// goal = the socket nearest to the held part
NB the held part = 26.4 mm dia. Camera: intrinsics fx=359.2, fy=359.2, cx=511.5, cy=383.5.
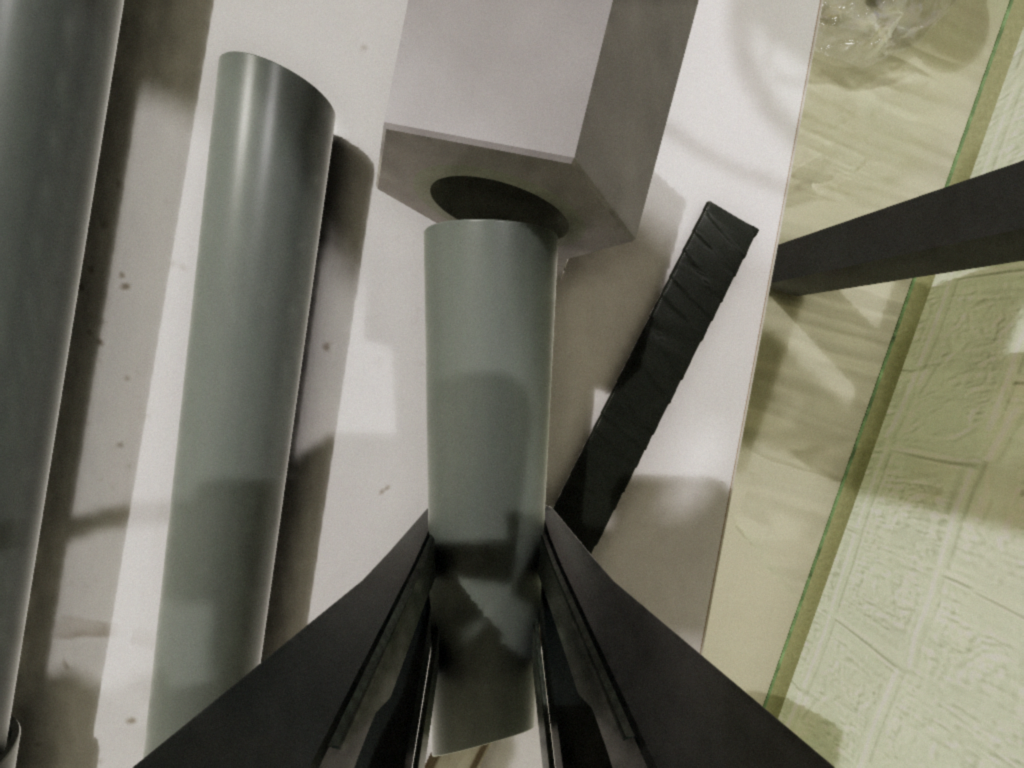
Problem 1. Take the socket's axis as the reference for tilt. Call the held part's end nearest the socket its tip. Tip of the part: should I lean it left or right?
Right.
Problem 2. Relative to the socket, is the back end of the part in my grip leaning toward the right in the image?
Yes
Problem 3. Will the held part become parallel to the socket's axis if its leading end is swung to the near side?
no
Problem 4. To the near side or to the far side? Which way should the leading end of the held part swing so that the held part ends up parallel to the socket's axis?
far side
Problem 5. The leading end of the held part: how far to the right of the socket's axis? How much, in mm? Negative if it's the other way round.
-0.7
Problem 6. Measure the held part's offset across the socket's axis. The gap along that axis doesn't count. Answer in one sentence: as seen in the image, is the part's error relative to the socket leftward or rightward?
Its error is leftward.
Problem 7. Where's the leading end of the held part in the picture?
[491, 236]
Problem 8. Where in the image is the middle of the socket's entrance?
[500, 214]
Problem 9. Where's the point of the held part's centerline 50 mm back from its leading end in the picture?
[487, 472]
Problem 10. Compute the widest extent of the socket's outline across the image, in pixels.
144 px
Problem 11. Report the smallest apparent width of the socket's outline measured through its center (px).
52 px
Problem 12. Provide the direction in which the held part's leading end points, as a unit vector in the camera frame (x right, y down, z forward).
[0.03, -0.98, -0.18]
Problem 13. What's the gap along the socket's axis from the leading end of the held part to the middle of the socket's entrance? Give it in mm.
4.5 mm
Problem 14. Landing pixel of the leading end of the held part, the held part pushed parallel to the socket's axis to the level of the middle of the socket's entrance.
[497, 213]
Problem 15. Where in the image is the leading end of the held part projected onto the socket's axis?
[495, 237]
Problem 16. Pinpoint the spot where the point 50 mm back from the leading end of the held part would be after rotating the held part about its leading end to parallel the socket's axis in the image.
[437, 474]
